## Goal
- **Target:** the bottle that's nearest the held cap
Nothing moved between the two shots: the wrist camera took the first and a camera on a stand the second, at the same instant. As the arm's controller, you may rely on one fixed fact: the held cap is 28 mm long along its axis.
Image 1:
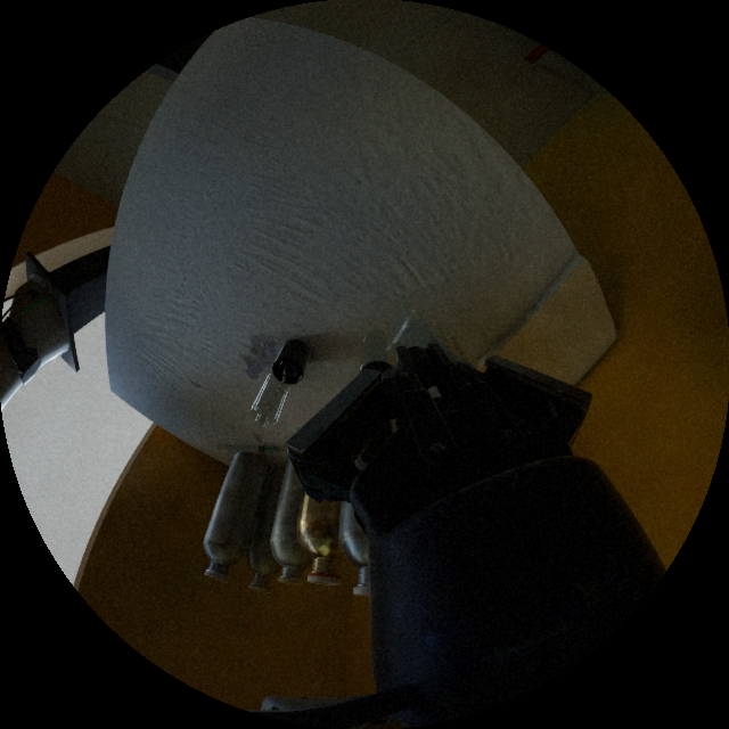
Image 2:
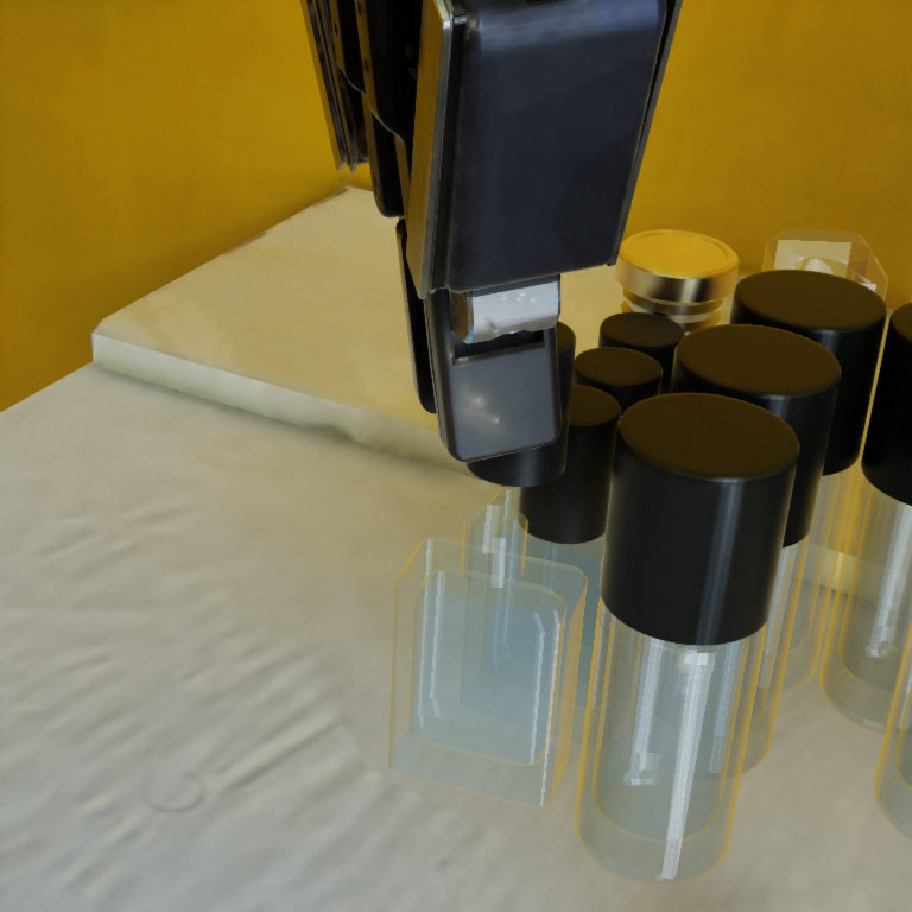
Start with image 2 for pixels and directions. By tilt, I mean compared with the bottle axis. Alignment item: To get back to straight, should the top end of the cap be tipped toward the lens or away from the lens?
The top end should be tipped 2.1° toward the lens.

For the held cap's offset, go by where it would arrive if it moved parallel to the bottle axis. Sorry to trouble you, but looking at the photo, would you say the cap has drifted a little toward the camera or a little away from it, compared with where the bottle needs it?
away

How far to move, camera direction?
1.9 mm toward the camera.

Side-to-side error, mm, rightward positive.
2.9 mm
